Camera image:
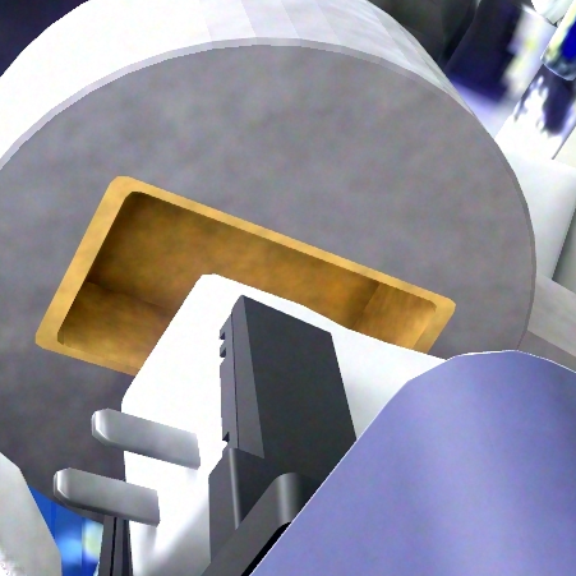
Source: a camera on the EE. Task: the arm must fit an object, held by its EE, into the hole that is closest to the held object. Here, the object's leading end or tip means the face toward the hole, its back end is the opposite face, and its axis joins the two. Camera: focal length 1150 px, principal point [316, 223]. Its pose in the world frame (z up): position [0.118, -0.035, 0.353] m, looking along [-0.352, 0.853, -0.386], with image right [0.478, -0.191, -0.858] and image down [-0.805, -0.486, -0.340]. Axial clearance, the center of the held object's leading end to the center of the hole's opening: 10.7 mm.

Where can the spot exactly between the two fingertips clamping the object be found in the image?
[214, 417]
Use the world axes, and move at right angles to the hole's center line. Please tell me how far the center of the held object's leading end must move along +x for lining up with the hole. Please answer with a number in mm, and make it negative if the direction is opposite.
1.9
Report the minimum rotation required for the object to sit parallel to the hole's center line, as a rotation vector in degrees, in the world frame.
[-3, 0, 5]
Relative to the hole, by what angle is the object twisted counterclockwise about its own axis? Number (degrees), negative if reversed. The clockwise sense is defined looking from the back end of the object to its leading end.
-2
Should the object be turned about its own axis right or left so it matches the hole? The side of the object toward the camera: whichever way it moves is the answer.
Left
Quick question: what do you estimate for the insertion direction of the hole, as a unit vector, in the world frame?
[0.00, 1.00, 0.00]
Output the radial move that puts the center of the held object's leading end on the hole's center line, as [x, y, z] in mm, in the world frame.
[1.9, 0.0, 12.0]
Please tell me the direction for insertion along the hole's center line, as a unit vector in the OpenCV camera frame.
[-0.19, -0.49, 0.85]
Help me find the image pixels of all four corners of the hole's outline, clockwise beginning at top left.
[130, 187], [441, 303], [355, 435], [52, 342]
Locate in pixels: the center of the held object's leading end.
[314, 383]
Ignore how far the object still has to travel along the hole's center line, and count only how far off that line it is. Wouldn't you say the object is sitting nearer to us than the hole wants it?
No
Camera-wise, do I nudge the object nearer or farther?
nearer
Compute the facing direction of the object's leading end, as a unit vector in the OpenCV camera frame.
[-0.19, -0.57, 0.80]
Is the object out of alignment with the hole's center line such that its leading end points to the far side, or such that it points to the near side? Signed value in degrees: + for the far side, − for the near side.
-6
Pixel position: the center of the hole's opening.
[252, 322]
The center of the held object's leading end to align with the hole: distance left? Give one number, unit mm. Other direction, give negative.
7.8
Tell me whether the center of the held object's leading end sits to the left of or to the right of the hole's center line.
Right
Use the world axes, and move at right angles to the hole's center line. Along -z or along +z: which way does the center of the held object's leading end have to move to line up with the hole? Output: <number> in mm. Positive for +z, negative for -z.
12.0
